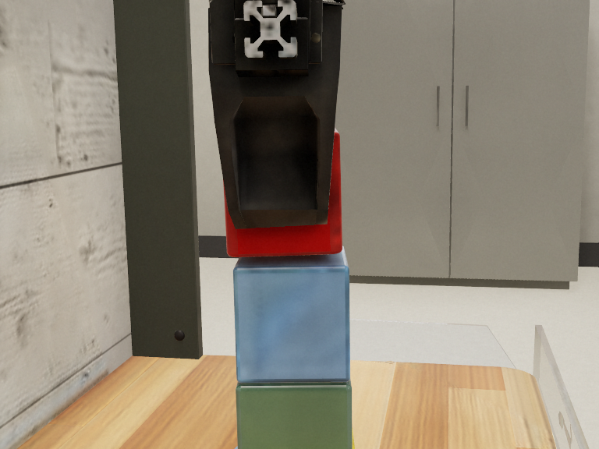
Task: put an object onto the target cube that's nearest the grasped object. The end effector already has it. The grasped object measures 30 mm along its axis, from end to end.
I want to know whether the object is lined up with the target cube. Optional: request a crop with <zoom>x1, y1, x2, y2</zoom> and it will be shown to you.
<zoom>210, 180, 410, 380</zoom>
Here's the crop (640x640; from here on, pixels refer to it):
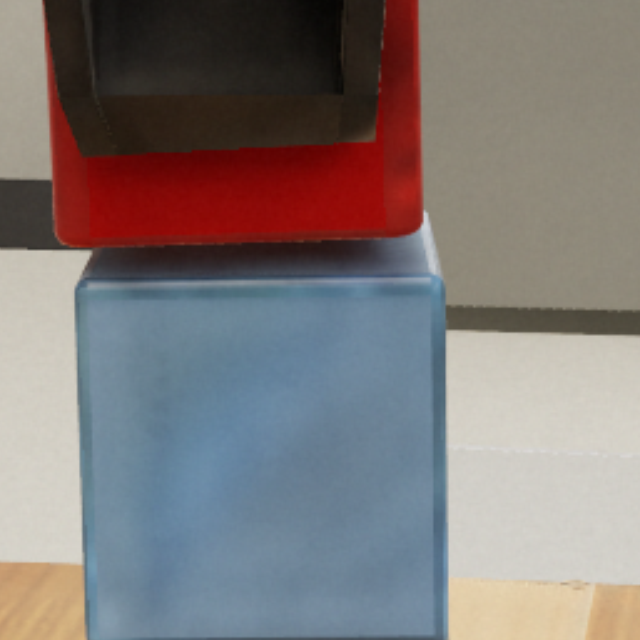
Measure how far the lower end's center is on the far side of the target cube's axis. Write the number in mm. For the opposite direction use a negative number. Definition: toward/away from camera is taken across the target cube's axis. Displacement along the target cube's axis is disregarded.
1.9
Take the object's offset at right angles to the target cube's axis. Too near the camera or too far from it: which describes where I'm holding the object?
Too far from it.
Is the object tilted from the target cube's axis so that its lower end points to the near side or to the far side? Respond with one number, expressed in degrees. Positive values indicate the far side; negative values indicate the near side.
1
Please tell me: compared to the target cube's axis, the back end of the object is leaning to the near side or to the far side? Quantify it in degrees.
near side, 1°
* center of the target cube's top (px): (263, 240)
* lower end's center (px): (243, 205)
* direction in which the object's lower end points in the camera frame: [0.03, 0.98, 0.19]
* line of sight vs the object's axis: 78°
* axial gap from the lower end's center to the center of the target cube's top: 2.7 mm
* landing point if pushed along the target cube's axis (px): (243, 236)
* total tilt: 2°
